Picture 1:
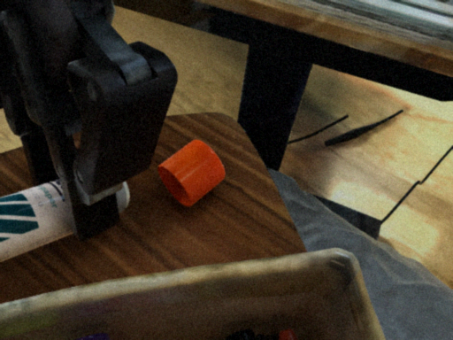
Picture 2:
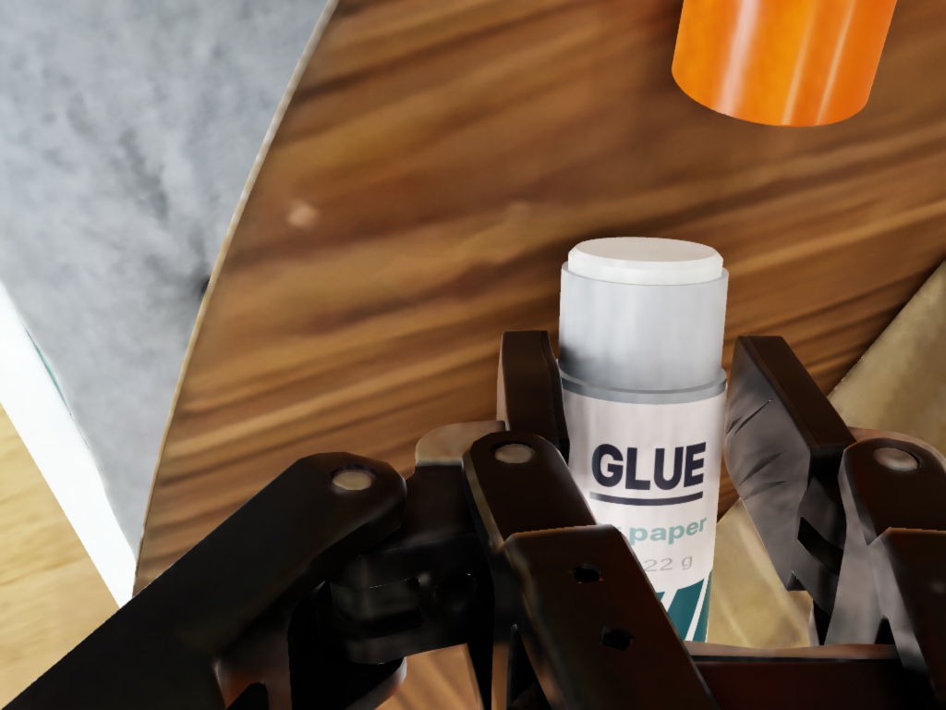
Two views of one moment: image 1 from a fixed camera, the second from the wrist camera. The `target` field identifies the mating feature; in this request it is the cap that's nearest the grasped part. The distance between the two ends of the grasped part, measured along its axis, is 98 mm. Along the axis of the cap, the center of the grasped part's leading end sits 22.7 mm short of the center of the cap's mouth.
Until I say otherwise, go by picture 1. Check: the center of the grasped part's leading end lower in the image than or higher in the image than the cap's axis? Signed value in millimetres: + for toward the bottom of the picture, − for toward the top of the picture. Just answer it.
-17.0
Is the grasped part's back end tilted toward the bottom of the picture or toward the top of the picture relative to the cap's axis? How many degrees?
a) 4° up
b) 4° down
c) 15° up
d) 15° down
c
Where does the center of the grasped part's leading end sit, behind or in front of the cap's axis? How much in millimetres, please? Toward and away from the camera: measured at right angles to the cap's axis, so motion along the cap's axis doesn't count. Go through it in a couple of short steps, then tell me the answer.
Picture 1: leading end at x=118, y=187, cap at x=174, y=186
Picture 2: leading end at x=645, y=247, cap at x=768, y=81
Let g be the gap along the axis, d the offset away from picture 1's camera, and s the offset downward in picture 1
s ≈ -17.0 mm
In picture 1 it looks 22.9 mm out along the axis: 0.96 g + 0.27 d + 0.01 s = 22.9
In picture 2 it looks -12.0 mm across the axis (right is positive): -0.87 d + 0.49 s = -12.0
Solving: g = 22.8 mm, d = 4.2 mm
=> 4.2 mm behind
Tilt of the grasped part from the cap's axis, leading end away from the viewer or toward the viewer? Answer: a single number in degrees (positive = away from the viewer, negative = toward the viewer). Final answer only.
19
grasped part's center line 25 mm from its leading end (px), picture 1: x=74, y=203
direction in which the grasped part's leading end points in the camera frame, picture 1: [0.72, -0.28, 0.64]
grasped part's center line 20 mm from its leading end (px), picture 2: x=638, y=377
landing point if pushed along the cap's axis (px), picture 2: x=669, y=105
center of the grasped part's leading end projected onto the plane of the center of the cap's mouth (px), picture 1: x=152, y=162
